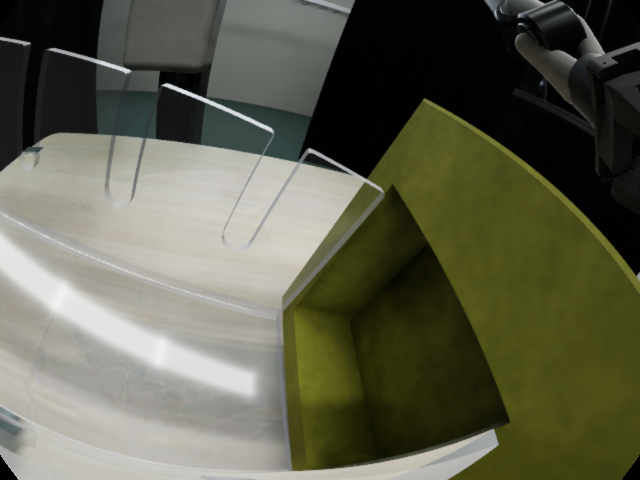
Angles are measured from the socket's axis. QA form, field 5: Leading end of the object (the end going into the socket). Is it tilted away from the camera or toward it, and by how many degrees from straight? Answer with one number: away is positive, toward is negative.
4°
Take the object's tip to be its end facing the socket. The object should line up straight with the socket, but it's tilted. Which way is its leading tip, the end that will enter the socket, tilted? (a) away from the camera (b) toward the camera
a
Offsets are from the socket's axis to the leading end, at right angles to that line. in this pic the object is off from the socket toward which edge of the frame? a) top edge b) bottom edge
b
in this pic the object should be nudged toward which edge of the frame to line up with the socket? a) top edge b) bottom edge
a
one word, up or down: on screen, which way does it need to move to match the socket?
up
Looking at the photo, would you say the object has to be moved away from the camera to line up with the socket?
Yes
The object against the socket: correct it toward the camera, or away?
away
